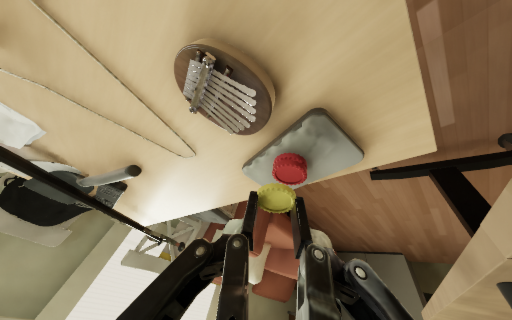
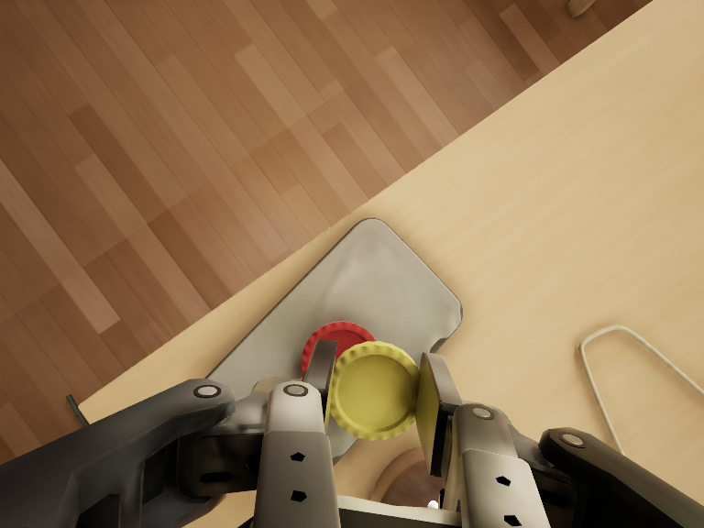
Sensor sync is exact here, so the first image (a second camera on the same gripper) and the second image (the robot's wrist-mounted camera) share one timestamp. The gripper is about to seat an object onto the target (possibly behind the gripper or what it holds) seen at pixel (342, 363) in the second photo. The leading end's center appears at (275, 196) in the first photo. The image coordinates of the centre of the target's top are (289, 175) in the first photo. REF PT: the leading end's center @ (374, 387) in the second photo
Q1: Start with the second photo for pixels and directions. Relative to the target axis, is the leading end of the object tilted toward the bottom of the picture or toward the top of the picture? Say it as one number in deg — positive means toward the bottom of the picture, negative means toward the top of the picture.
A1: -9
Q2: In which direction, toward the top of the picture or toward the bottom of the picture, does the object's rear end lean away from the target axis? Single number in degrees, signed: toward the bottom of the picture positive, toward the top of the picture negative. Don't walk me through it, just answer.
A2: 9
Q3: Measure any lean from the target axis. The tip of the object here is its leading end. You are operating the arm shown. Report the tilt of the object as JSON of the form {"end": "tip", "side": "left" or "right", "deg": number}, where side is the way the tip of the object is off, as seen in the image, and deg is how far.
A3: {"end": "tip", "side": "right", "deg": 7}
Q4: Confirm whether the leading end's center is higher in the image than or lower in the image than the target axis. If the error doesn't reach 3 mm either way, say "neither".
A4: lower
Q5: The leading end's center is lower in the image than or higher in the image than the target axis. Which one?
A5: lower
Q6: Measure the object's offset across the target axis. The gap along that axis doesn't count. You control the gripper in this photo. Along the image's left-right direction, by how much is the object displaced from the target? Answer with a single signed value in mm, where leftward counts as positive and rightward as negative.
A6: -9 mm
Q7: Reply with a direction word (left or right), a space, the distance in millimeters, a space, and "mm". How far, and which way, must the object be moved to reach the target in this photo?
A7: left 9 mm
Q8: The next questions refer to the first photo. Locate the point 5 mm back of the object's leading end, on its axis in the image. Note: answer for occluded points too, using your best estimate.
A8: (275, 201)
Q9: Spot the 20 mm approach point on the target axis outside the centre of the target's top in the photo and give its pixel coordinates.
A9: (287, 194)
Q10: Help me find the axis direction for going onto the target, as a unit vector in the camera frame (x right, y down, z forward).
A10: [0.22, -0.73, 0.65]
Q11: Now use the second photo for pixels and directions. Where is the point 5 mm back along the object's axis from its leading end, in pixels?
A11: (375, 392)
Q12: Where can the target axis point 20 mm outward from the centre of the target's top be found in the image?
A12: (346, 371)
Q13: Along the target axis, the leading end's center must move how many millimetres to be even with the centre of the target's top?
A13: 25 mm
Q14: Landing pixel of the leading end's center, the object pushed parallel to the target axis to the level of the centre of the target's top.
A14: (364, 374)
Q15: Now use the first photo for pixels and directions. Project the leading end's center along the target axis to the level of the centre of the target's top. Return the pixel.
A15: (279, 172)
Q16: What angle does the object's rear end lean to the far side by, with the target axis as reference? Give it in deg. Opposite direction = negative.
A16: -9
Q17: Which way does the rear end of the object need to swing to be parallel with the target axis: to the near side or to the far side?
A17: far side
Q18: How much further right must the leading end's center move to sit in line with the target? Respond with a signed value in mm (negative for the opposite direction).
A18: 9
